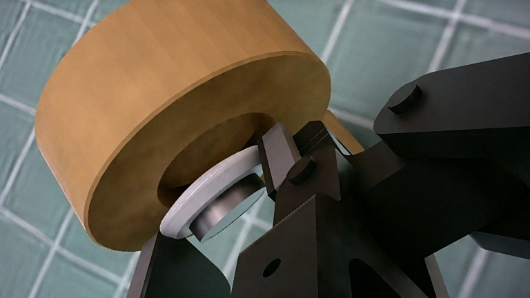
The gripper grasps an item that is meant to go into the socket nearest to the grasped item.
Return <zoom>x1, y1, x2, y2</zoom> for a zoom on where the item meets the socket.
<zoom>50, 0, 320, 270</zoom>
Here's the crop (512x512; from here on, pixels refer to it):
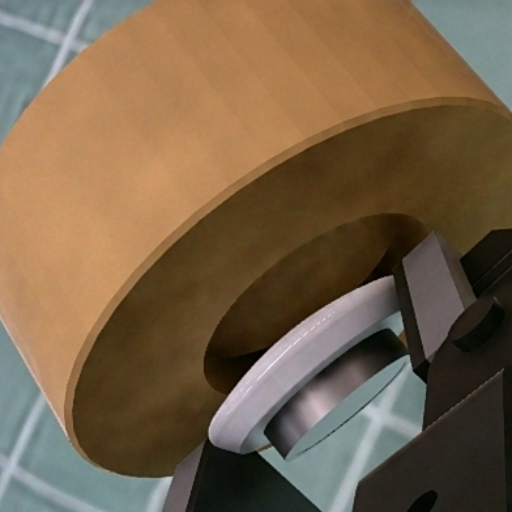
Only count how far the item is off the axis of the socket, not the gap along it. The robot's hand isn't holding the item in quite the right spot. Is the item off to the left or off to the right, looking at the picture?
It's off to the left.
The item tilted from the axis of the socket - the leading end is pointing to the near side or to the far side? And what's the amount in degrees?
near side, 14°
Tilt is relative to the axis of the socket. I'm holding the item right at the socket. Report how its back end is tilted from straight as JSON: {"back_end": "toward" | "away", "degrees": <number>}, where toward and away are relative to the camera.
{"back_end": "away", "degrees": 14}
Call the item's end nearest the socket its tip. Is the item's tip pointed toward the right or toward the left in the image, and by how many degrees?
Toward the left, 4°
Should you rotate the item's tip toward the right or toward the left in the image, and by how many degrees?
Toward the right, 4°
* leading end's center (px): [292, 338]
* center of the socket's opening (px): [321, 309]
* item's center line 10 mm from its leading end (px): [346, 403]
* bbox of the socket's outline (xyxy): [204, 213, 429, 396]
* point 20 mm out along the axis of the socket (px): [416, 439]
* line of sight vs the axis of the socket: 65°
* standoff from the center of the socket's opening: 1.3 mm
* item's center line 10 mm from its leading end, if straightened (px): [338, 402]
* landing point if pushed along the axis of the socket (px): [286, 330]
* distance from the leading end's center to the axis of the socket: 4.8 mm
